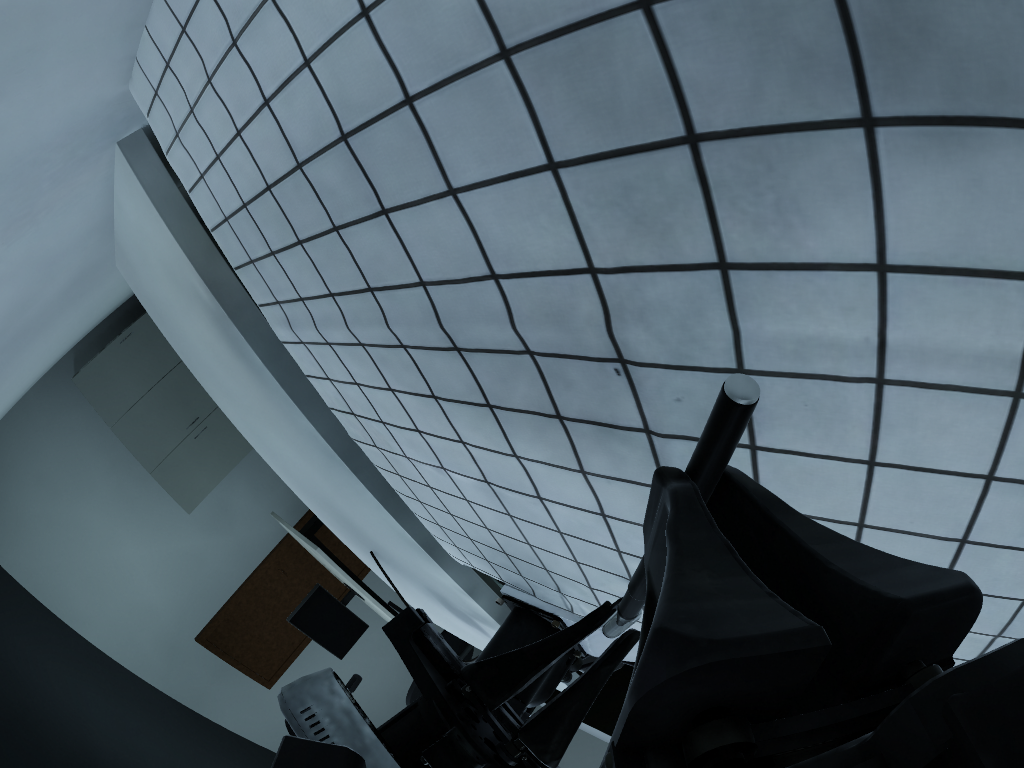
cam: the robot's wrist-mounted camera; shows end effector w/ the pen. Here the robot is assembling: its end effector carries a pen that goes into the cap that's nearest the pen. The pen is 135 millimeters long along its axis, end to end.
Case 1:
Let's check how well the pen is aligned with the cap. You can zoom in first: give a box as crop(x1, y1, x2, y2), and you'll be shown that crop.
crop(550, 570, 650, 670)
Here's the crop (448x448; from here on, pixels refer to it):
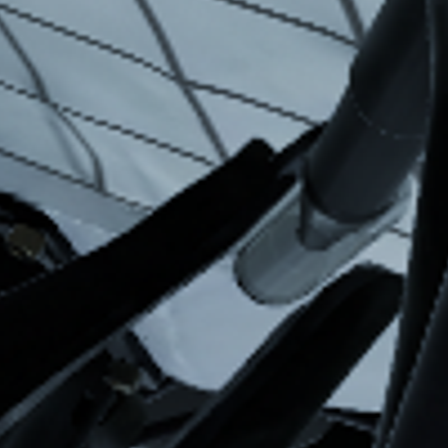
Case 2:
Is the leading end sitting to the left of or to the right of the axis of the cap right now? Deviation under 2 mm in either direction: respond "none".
left
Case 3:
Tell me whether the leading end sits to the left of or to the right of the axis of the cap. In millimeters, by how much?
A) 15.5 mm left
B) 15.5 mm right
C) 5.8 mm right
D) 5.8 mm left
D
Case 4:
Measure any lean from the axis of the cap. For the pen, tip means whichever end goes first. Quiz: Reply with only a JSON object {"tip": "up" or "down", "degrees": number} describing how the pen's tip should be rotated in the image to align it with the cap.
{"tip": "up", "degrees": 7}
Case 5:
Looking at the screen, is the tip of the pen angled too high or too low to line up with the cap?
Too low
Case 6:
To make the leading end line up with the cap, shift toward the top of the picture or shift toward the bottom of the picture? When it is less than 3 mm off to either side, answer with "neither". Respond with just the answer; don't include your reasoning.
up
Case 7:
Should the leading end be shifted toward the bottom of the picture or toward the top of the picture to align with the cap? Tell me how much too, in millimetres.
up, 5.3 mm
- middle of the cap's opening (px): [362, 186]
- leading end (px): [316, 235]
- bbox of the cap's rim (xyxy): [315, 141, 408, 232]
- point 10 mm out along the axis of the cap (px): [387, 162]
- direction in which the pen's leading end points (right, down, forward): [-0.01, 0.71, 0.70]
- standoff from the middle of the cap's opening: 4.3 mm
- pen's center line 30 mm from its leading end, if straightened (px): [396, 160]
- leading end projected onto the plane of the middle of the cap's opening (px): [306, 244]
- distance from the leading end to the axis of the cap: 7.8 mm
